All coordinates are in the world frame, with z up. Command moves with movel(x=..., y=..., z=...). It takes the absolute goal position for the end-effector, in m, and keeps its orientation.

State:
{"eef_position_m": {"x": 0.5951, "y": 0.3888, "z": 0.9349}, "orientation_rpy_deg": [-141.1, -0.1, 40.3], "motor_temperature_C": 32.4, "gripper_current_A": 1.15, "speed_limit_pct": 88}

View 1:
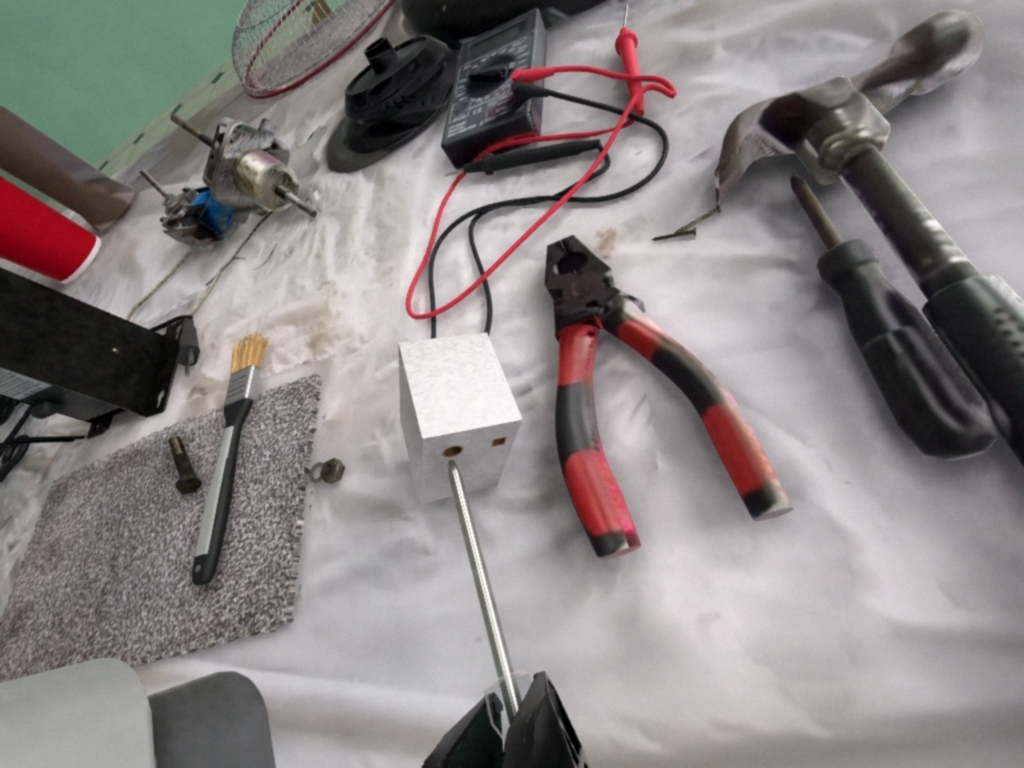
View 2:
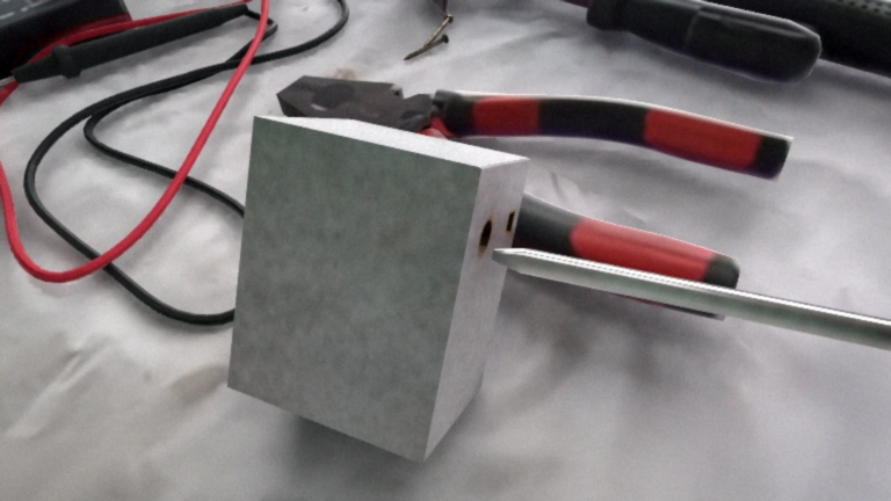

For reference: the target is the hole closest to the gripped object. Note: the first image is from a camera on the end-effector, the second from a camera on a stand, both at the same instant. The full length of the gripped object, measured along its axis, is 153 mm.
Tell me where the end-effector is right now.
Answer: {"x": 0.5951, "y": 0.3888, "z": 0.9349}
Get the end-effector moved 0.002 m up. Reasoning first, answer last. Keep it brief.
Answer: Now at {"x": 0.5951, "y": 0.3888, "z": 0.9349}
Move by {"x": 0.0000, "y": 0.0000, "z": 0.0020}
x: 0.5951 + 0.0000 = 0.5951
y: 0.3888 + 0.0000 = 0.3888
z: 0.9349 + 0.0020 = 0.9369
=> movel(x=0.5951, y=0.3888, z=0.9369)
